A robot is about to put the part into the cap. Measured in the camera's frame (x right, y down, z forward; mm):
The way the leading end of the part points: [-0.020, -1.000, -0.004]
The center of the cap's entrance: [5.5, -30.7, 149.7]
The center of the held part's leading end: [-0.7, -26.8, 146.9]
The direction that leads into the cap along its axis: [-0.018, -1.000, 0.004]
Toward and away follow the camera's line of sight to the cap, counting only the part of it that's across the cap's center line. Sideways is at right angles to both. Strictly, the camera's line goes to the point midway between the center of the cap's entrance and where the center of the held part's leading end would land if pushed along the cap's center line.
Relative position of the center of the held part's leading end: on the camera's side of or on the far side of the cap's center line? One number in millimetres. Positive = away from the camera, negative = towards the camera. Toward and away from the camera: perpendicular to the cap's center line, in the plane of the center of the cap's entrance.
-2.9
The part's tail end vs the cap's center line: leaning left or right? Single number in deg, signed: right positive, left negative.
0
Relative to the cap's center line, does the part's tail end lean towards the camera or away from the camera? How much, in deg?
0°
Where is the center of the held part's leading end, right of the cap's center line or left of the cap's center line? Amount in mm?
6.1 mm left
